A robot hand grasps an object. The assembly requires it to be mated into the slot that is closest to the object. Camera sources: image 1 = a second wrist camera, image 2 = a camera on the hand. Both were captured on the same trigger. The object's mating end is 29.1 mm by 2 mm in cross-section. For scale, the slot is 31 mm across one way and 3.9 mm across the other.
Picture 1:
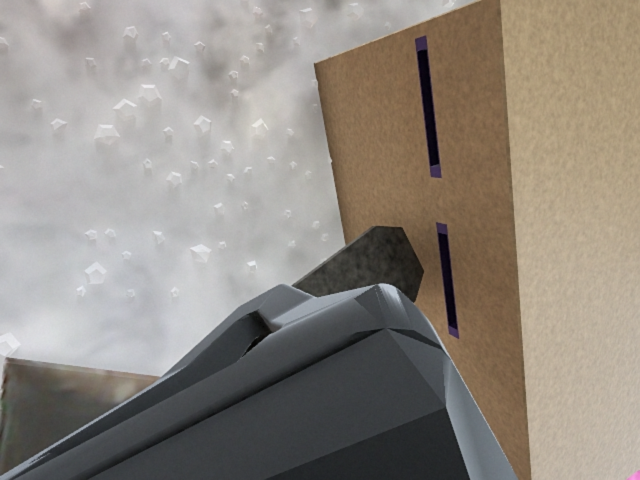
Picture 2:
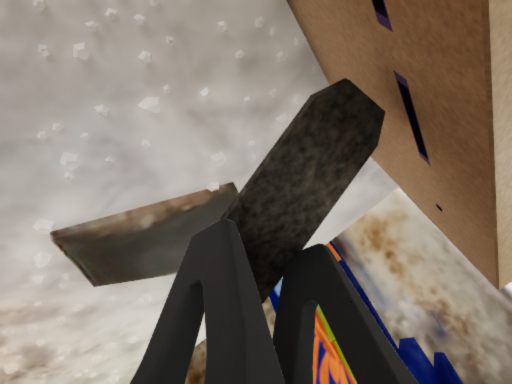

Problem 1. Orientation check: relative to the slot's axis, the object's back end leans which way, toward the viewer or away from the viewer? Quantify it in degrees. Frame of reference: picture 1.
3 degrees toward
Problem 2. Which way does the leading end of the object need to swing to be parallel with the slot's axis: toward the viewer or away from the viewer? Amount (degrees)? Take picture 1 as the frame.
3 degrees toward
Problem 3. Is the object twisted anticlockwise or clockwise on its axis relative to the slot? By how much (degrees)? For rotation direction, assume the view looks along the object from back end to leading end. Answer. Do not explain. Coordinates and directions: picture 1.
9 degrees anticlockwise
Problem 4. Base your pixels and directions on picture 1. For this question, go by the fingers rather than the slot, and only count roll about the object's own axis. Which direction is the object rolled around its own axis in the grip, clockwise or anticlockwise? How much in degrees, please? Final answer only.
1 degree anticlockwise
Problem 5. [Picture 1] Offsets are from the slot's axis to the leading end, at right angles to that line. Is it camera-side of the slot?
No.
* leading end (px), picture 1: x=411, y=249
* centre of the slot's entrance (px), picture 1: x=447, y=282
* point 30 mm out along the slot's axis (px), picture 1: x=364, y=316
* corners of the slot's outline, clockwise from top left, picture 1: x=438, y=232, x=447, y=234, x=457, y=329, x=448, y=325
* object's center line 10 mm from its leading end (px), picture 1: x=390, y=267
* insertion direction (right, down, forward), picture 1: [0.88, -0.28, 0.38]
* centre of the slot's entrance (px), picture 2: x=414, y=124
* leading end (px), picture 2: x=366, y=95
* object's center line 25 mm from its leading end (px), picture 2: x=307, y=175
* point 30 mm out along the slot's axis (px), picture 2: x=319, y=194
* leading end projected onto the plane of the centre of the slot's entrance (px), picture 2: x=385, y=80
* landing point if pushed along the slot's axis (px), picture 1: x=426, y=244
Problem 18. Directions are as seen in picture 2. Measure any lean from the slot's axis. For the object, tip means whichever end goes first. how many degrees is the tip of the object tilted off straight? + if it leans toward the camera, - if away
+6°
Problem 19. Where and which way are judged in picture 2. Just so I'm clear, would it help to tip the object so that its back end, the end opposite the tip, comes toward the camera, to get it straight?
Yes
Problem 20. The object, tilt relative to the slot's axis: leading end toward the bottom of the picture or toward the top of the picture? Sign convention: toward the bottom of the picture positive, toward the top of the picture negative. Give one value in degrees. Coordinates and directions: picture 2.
-17
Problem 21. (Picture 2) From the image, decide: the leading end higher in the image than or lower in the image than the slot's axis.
higher
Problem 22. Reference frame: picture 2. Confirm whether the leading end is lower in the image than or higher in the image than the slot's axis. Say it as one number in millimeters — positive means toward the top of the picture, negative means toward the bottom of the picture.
13
